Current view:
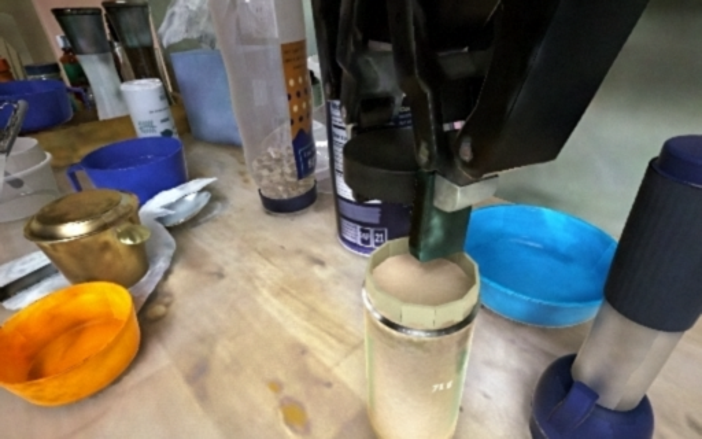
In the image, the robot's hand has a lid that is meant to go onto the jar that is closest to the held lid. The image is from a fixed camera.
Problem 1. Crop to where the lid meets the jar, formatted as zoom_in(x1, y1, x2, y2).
zoom_in(320, 70, 560, 310)
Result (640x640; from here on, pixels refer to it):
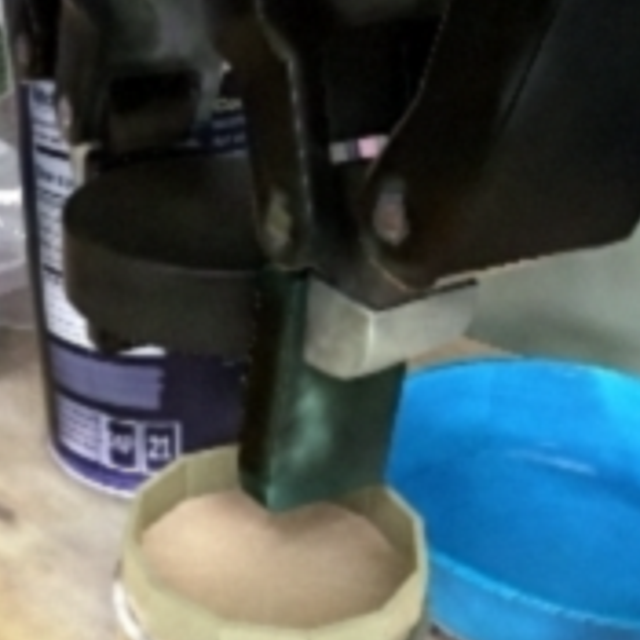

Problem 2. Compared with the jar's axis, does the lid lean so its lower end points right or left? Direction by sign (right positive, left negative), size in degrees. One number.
0

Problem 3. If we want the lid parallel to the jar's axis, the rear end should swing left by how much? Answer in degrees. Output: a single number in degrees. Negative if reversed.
0

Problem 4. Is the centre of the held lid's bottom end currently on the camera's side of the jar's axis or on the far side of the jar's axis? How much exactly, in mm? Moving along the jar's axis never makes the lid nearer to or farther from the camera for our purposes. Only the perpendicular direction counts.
Far side, 26.8 mm

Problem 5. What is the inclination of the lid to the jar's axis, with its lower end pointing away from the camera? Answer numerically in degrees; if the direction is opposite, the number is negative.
0
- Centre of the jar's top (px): (272, 527)
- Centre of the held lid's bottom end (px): (221, 282)
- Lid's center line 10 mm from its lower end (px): (224, 222)
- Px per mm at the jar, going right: 6.9
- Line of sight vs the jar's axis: 51°
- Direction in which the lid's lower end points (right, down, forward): [0.03, 0.85, 0.53]
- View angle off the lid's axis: 65°
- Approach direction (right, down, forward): [0.04, 0.85, 0.53]
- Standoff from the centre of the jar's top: 26.6 mm
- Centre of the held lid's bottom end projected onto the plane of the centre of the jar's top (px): (215, 423)
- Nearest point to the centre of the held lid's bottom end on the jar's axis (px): (286, 371)
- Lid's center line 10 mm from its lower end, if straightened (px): (224, 223)
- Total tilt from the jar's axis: 0°
